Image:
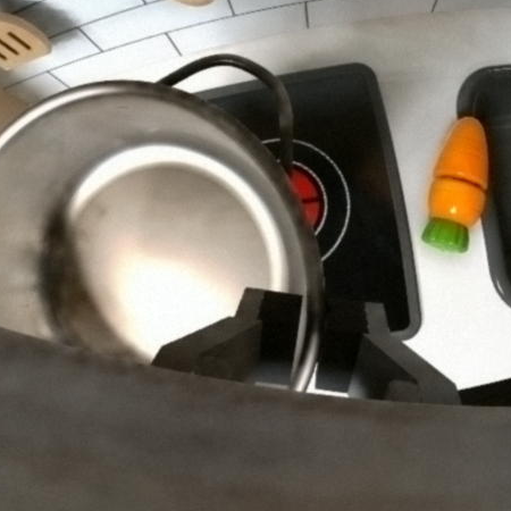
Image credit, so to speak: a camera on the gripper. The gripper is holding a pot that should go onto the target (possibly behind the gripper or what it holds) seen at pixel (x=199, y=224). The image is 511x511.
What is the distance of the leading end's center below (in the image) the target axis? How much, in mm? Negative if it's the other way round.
33.4
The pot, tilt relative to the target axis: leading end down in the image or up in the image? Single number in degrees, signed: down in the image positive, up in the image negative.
-5
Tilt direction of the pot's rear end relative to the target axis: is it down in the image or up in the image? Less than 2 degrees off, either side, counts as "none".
down
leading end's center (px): [159, 278]
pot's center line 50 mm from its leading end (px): [97, 299]
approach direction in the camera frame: [0.22, 0.09, 0.97]
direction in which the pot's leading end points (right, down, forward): [0.19, -0.01, 0.98]
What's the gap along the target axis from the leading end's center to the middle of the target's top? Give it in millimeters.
Can't tell exactly at this size: probably 101 to 131 mm. A closer look would help.
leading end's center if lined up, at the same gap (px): [113, 194]
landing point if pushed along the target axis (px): [229, 274]
